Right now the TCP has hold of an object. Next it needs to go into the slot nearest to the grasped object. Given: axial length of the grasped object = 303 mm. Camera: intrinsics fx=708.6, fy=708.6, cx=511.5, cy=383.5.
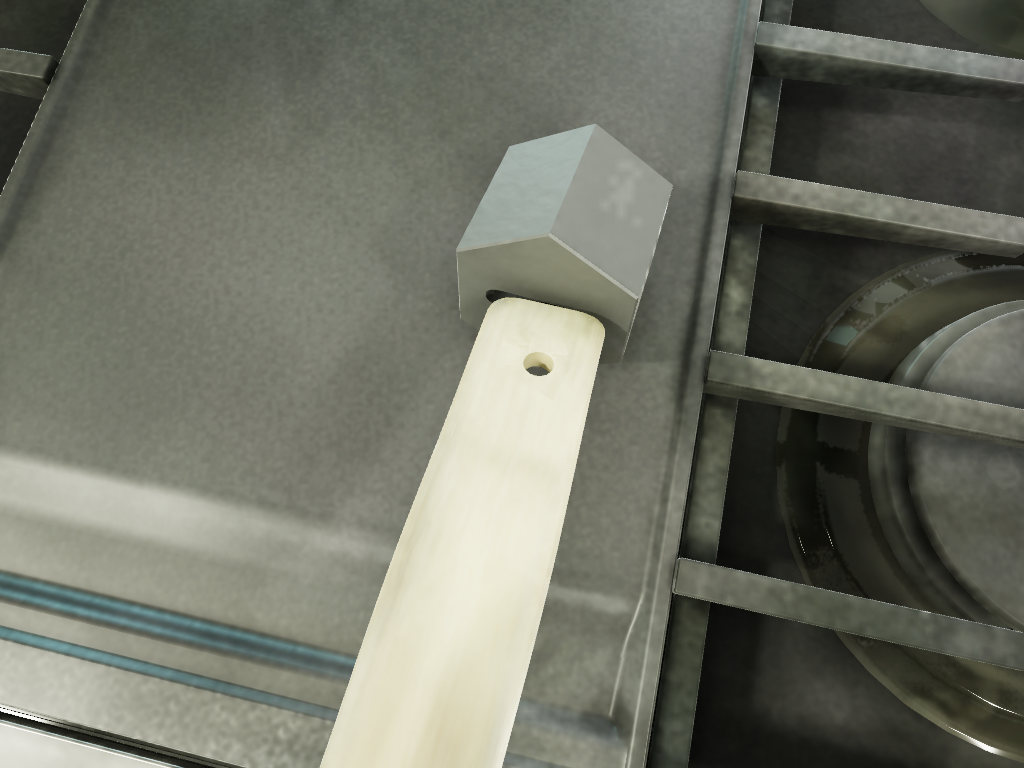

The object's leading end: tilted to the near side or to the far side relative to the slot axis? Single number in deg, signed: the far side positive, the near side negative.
6
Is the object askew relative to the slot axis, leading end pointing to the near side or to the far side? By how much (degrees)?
Far side, 6 degrees
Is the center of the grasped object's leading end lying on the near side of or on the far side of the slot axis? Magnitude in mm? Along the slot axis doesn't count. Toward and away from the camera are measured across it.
Near side, 4.1 mm
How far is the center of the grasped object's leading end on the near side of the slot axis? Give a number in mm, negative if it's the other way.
4.1
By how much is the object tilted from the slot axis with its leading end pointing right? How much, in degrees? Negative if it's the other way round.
-3
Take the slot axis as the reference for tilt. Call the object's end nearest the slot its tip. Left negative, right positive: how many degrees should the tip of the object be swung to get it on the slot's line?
3°
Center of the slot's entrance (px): (541, 309)
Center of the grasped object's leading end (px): (549, 312)
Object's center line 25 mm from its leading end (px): (523, 396)
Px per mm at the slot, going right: 4.3
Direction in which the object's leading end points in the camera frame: [0.24, -0.75, 0.62]
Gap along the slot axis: 3.1 mm
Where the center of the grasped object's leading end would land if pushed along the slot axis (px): (552, 302)
